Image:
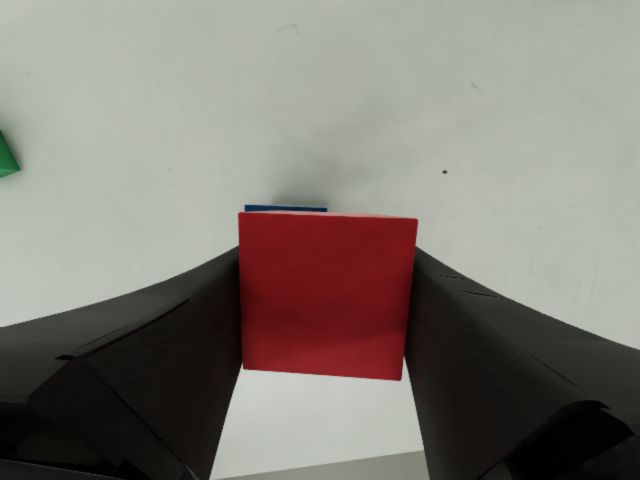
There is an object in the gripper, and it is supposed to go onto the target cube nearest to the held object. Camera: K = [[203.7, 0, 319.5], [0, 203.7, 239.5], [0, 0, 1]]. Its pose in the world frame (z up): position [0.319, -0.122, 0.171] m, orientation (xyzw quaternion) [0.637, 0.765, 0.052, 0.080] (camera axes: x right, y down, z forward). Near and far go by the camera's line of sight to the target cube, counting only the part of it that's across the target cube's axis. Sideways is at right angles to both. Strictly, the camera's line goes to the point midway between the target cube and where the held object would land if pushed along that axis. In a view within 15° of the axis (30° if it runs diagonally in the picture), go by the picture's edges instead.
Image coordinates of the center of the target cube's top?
(284, 247)
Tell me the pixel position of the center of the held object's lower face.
(326, 259)
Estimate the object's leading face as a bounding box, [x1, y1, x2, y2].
[279, 210, 377, 305]
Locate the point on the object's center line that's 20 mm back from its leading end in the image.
(325, 270)
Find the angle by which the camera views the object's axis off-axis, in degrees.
13.8
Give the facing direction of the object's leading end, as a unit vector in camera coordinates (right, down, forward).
[0.05, -0.15, 0.99]
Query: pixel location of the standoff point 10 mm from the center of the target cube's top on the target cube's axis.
(280, 251)
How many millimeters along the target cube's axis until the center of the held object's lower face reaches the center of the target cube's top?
15.8 mm
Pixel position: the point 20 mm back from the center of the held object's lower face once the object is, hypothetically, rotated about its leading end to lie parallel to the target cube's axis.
(325, 271)
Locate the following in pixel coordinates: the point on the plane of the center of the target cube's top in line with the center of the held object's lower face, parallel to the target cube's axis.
(327, 252)
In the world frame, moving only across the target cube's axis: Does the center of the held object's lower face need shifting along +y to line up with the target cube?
no
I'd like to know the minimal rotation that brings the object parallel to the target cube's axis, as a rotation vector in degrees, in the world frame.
[0, 2, 0]
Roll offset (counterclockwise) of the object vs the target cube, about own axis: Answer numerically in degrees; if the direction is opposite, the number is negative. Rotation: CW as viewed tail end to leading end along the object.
0.3
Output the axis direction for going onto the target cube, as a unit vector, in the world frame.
[0.00, 0.00, -1.00]
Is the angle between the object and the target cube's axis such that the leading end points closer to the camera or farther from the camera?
farther
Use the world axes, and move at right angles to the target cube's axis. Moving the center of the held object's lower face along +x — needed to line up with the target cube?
yes
